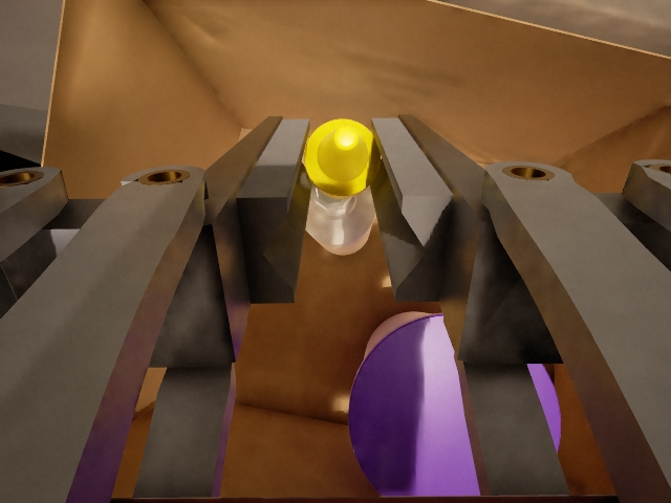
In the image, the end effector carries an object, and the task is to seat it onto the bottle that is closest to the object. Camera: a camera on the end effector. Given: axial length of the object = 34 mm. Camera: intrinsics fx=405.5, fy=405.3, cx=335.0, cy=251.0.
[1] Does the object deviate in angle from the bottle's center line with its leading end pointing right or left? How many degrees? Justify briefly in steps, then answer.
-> Leading end at [341, 164]
30 mm back along its center line: [345, 141]
If it were straight, that would be at [335, 125]
The difference has a component of 10.1 px right
At about 4.68 px/mm, that's 10.1 / 4.68 = 2.2 mm
Its top leans asin(2.2 / 30) = 4° that way, so its leading end points left
So: 4° left
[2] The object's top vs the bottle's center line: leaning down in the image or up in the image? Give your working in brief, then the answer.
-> Leading end at [341, 164]
30 mm back along its center line: [345, 141]
If it were straight, that would be at [335, 125]
The difference has a component of 15.7 px down in the image
At about 4.59 px/mm, that's 15.7 / 4.59 = 3.4 mm
Its top leans asin(3.4 / 30) = 7° that way, so its leading end points up in the image
So: down
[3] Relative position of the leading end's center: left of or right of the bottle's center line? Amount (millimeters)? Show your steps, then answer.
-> Leading end at [341, 164], bottle at [331, 187]
Gap along the axis ≈ 31.5 mm
Pushed straight on, it lands at [344, 188]
Its miss has a component of 13.2 px right
Scale that way ≈ 2.74 px/mm
Offset = 13.2 / 2.74 = 4.8 mm
So: 4.8 mm right
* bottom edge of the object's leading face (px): [341, 199]
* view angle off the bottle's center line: 13°
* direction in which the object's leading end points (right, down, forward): [-0.02, -0.05, 1.00]
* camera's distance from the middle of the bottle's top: 15.0 cm
